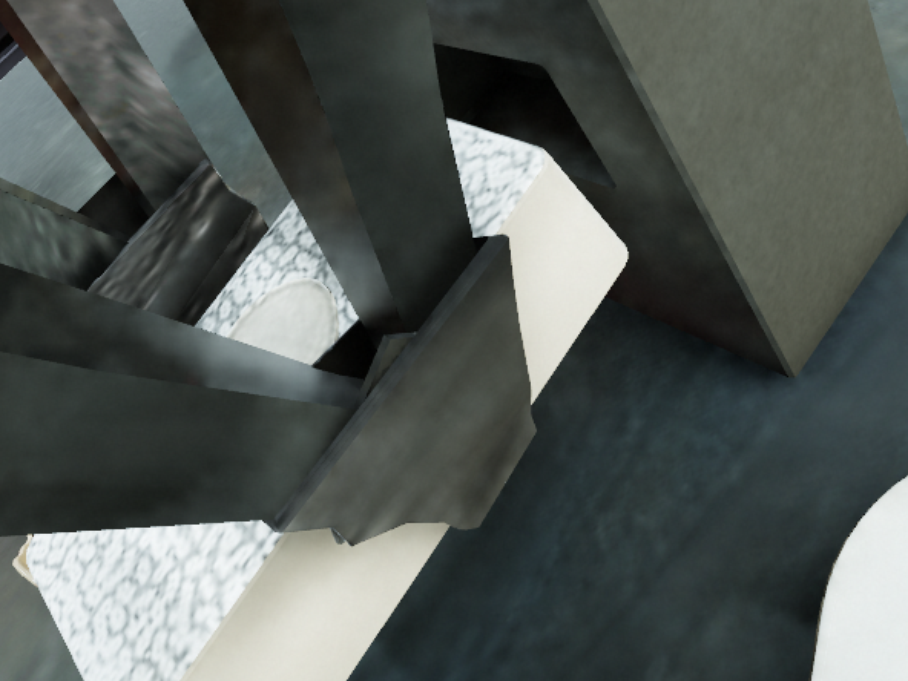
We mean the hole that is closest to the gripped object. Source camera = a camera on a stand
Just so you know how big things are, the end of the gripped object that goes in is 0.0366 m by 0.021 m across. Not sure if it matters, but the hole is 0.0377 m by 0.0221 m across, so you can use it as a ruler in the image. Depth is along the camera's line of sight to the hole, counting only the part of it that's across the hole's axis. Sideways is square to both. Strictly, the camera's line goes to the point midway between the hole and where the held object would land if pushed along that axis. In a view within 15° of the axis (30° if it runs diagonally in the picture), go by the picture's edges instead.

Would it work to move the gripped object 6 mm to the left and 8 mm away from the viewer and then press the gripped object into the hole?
No. Swing the gripped object's back end 4.5° to the left and 3.8° toward the viewer, pivoting on its leading end. Then make that move, and push it straight in.
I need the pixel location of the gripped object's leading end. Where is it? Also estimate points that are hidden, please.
(499, 168)
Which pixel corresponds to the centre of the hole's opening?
(490, 106)
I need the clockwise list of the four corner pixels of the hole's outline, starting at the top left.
(371, 30), (543, 65), (619, 190), (451, 136)
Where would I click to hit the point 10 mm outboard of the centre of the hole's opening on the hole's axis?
(443, 159)
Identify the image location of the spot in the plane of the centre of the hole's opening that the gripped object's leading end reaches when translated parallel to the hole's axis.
(539, 121)
